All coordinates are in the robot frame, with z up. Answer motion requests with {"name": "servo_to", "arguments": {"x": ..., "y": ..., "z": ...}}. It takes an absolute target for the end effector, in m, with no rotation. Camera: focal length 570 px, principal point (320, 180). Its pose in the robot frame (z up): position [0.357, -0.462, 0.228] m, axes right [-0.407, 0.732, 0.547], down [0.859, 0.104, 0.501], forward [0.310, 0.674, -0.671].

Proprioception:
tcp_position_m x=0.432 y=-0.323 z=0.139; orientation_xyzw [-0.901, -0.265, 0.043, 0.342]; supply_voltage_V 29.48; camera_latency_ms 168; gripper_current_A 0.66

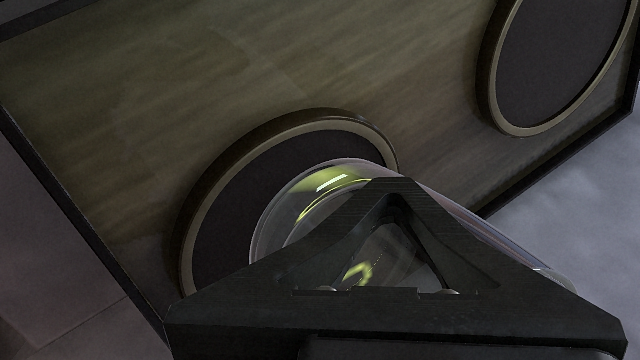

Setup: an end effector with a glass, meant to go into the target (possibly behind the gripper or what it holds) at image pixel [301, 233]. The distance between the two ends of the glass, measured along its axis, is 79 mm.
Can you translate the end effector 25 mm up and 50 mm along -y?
{"name": "servo_to", "arguments": {"x": 0.432, "y": -0.373, "z": 0.164}}
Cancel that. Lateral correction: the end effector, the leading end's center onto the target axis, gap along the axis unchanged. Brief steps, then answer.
Now at x=0.432 y=-0.323 z=0.139
Move by x=0.004 y=-0.006 z=0.000
x: 0.432 + 0.004 = 0.436
y: -0.323 - 0.006 = -0.329
z: 0.139 + 0.000 = 0.139
So: {"name": "servo_to", "arguments": {"x": 0.436, "y": -0.329, "z": 0.139}}
